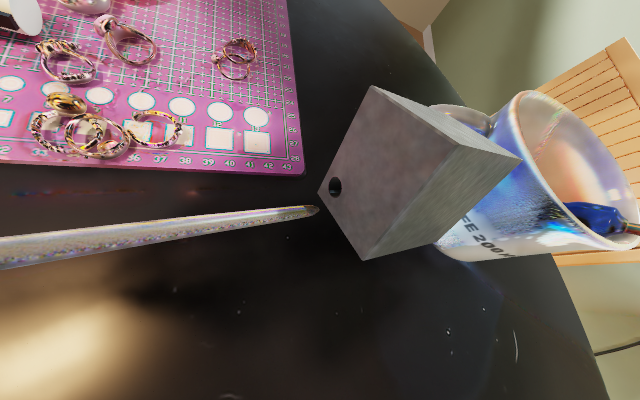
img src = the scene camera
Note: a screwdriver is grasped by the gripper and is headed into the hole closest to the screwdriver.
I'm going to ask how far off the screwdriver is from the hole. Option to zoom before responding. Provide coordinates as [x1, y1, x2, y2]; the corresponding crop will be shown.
[230, 130, 370, 270]
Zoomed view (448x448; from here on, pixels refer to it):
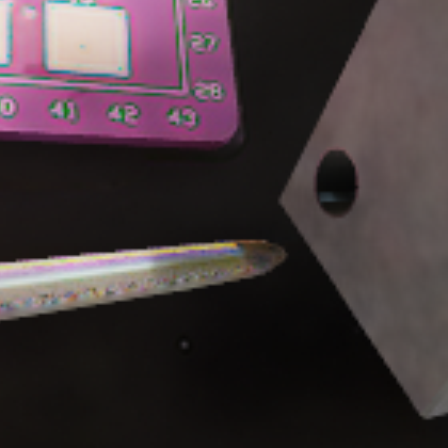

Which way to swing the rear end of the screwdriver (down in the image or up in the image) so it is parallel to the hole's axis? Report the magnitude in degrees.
Up, 1 degree

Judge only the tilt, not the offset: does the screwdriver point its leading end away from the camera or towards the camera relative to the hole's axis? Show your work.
If it were straight, the screwdriver would be seen about 55° from end-on
It's seen about 44° from end-on
Its rear end leans 55 - 44 = 11° towards the camera, so its leading end points away from the camera
Answer: Away

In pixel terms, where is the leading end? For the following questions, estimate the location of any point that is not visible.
x=283, y=254

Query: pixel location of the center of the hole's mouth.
x=335, y=181

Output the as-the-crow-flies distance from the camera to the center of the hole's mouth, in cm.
8.3 cm

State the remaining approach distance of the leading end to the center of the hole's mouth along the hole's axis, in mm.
6.7 mm

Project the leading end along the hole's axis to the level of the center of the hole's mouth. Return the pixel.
x=332, y=251

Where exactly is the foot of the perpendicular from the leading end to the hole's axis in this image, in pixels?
x=287, y=181

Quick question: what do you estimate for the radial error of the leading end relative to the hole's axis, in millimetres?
7.9 mm
